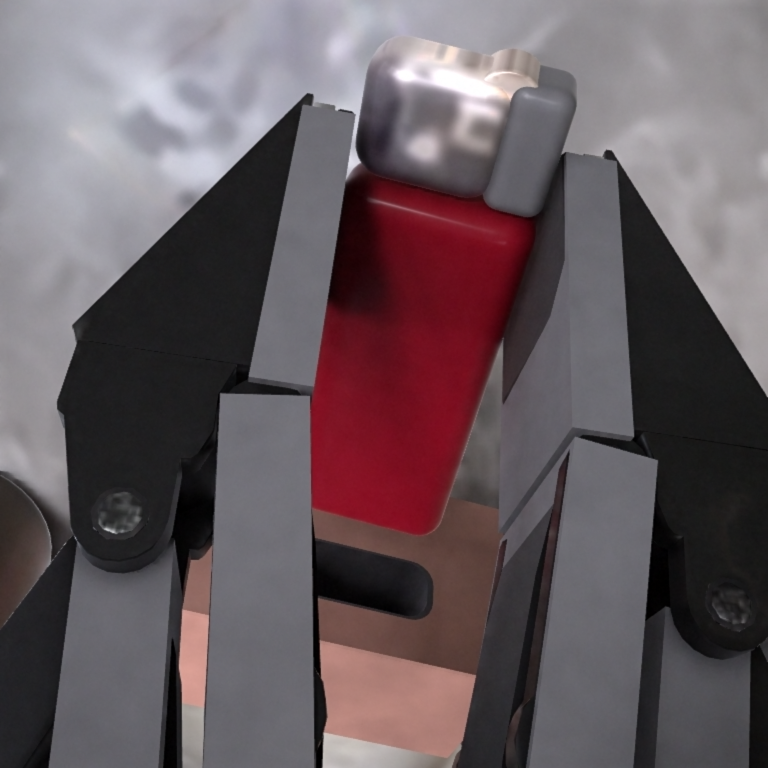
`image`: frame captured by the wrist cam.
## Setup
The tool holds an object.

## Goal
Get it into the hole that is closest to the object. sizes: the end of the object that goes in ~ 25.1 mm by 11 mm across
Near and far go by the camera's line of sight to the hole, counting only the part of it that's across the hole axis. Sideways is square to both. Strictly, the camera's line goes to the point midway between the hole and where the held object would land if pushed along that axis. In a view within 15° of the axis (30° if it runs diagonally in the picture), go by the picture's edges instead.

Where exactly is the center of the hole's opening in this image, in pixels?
(362, 578)
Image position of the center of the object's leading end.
(366, 507)
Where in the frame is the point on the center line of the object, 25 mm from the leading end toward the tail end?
(393, 401)
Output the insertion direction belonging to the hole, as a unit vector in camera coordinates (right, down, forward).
[-0.30, 0.68, 0.67]
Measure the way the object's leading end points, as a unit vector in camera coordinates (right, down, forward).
[-0.17, 0.73, 0.66]
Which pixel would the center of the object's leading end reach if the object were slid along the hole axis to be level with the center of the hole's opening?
(332, 577)
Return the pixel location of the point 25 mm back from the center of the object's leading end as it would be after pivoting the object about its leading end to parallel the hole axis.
(414, 409)
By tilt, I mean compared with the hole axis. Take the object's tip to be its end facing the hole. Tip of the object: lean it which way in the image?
Left
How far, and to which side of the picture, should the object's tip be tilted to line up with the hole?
8° to the left
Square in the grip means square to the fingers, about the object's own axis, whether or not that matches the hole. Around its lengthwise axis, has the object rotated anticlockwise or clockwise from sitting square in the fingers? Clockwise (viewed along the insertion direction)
Clockwise
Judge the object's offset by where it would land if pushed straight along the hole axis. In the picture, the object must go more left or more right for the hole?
More right
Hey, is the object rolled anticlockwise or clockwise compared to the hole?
Clockwise
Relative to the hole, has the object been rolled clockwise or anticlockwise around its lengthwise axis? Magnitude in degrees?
Clockwise, 7°
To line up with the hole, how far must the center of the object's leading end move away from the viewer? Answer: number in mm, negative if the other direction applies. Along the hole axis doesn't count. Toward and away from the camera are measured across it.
3.1
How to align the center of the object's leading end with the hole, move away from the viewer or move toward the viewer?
Away
